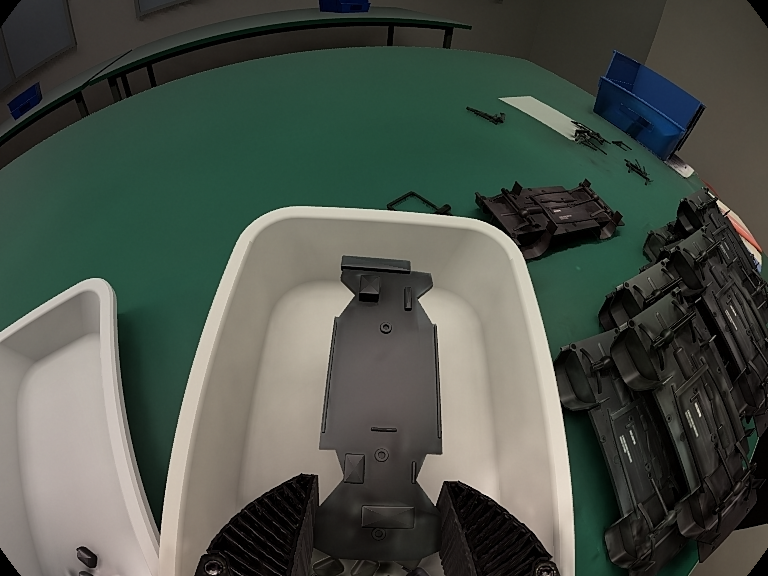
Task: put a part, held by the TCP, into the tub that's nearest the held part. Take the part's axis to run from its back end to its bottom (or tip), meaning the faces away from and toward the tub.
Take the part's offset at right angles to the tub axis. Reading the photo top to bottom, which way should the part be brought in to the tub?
Toward the bottom

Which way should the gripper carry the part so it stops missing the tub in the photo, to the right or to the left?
It should carry it to the left.

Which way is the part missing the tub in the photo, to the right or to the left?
It's missing it to the right.
